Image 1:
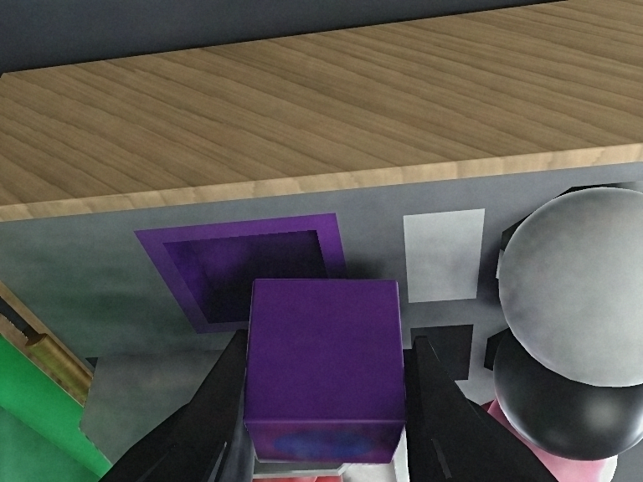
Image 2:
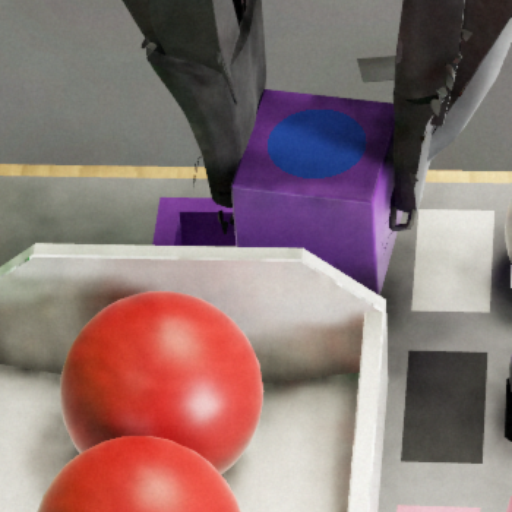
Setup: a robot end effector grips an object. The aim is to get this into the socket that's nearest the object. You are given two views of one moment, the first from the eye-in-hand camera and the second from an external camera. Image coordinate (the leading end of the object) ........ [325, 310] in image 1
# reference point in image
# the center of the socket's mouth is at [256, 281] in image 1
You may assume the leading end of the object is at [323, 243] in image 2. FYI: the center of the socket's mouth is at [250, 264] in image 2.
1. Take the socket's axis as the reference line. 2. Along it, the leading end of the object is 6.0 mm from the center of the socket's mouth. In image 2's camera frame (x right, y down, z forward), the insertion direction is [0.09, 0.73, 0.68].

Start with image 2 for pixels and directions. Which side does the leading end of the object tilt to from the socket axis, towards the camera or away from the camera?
away

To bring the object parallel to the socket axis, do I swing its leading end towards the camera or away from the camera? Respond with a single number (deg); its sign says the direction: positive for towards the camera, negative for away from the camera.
5

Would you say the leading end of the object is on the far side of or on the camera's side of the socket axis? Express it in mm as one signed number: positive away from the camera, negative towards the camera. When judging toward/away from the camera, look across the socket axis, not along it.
-2.8

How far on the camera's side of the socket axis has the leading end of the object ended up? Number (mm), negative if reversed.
2.8

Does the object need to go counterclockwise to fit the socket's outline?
Yes

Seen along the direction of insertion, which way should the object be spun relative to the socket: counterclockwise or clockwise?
It should be spun counterclockwise.
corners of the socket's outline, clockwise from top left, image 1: [162, 241], [319, 230], [337, 315], [206, 322]
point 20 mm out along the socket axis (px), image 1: [245, 388]
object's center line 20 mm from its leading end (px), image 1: [324, 431]
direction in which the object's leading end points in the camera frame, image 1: [0.01, -0.83, 0.56]
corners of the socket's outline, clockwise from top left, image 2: [180, 210], [336, 214], [323, 320], [161, 314]
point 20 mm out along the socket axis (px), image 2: [244, 167]
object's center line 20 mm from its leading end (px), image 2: [317, 152]
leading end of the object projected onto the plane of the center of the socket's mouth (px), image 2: [324, 272]
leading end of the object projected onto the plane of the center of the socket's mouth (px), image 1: [325, 281]
